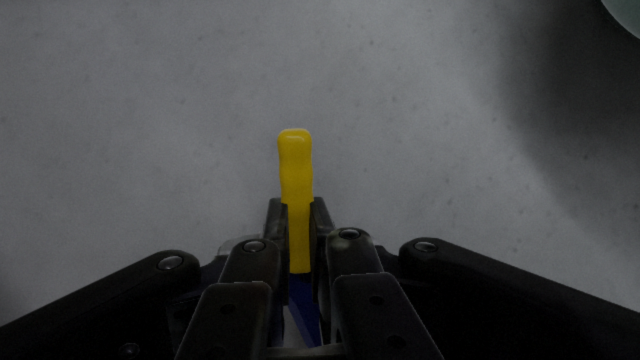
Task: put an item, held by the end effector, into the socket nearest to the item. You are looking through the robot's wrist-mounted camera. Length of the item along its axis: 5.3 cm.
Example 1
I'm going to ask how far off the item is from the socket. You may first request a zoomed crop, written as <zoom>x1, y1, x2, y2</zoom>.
<zoom>230, 120, 410, 300</zoom>
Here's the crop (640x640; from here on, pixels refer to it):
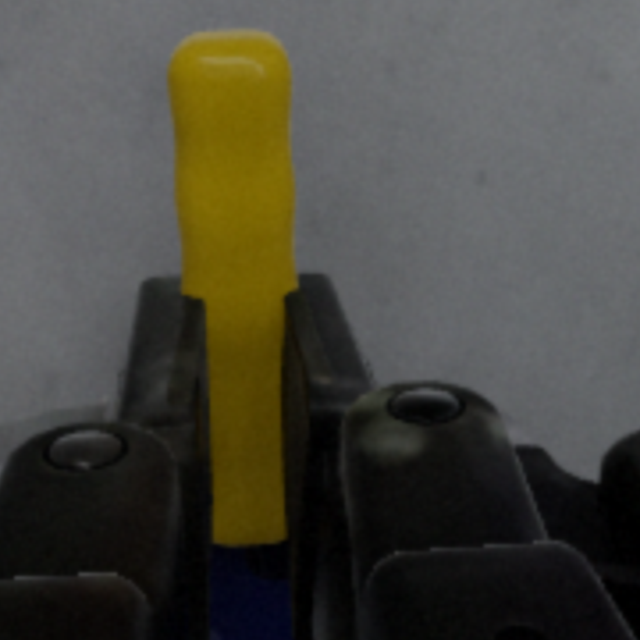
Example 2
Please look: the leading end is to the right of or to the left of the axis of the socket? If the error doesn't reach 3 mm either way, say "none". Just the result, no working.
left
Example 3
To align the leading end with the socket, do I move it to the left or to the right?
right
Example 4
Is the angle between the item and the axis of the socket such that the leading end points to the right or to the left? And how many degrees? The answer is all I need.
left, 16.7 deg
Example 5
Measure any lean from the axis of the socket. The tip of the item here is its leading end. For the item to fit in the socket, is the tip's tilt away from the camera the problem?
No
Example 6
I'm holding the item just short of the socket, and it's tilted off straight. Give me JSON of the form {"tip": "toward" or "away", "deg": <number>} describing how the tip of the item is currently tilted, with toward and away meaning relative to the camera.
{"tip": "toward", "deg": 8.8}
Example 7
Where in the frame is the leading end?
[251, 526]
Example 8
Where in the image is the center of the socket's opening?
[312, 519]
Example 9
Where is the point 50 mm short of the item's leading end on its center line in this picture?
[228, 64]
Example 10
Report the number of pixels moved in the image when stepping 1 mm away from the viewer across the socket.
6.4
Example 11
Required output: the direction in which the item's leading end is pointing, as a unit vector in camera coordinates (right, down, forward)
[0.03, 0.95, 0.30]
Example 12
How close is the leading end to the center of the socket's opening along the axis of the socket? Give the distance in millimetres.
1.5 mm
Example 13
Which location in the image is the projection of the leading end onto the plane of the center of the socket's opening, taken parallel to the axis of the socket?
[255, 536]
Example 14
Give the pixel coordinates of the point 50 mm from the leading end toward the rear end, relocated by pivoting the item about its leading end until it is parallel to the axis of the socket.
[83, 121]
